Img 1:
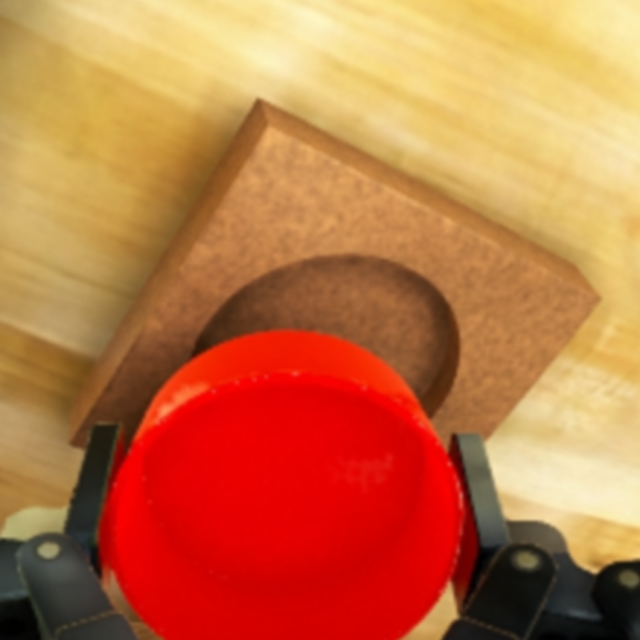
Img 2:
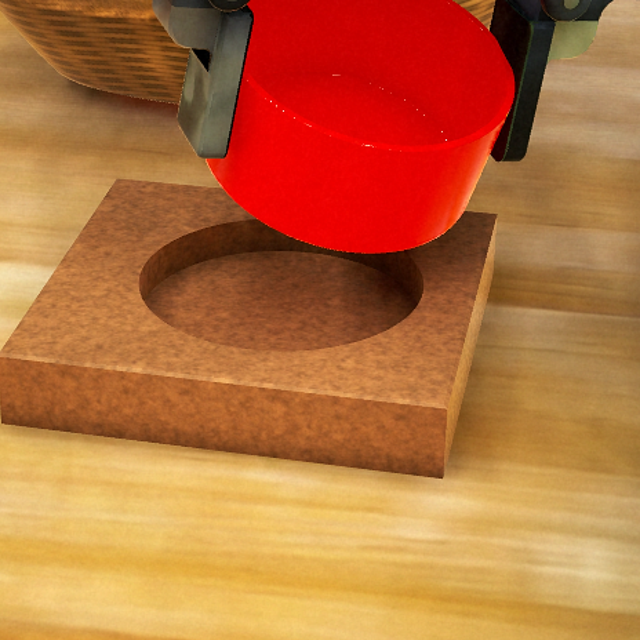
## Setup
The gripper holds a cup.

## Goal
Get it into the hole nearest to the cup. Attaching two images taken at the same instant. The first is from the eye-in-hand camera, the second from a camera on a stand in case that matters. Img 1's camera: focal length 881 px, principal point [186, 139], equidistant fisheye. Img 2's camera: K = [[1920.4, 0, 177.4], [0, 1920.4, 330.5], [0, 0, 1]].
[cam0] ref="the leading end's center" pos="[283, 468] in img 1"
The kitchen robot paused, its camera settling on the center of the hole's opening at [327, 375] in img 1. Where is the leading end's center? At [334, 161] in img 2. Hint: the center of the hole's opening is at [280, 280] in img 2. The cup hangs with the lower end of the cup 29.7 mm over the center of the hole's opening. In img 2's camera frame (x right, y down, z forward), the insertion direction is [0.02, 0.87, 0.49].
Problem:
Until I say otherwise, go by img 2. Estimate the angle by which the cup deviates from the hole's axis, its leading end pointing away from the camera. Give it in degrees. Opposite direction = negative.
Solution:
15

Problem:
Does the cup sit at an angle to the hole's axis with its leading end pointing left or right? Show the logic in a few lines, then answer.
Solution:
Leading end at [334, 161]
30 mm back along its center line: [365, 68]
If it were straight, that would be at [337, 49]
The difference has a component of 27.3 px right
At about 4.09 px/mm, that's 27.3 / 4.09 = 6.7 mm
Its rear end leans asin(6.7 / 30) = 13° that way, so its leading end points left
Final answer: Left

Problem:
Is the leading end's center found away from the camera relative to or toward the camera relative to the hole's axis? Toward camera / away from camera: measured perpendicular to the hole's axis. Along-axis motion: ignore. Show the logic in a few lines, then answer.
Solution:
Img 2: leading end at [334, 161], hole at [280, 280]
Img 1: leading end at [283, 468], hole at [327, 375]
Let g be the gap along the axis, d the offset away from img 2's camera, and s the offset to the right in img 2
s ≈ 13.2 mm
In img 2 it looks 30.5 mm out along the axis: 0.89 g + 0.46 d - 0.01 s = 30.5
In img 1 it looks -16.1 mm across the axis (right is positive): -0.59 d - 0.81 s = -16.1
Solving: g = 29.7 mm, d = 9.2 mm
Final answer: Away
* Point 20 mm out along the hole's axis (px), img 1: [341, 424]
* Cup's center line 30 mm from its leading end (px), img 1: [285, 529]
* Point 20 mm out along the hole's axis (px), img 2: [281, 210]
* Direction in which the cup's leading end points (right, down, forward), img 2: [-0.19, 0.69, 0.70]
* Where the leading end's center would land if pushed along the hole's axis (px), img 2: [331, 265]
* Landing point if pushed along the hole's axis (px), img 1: [268, 391]
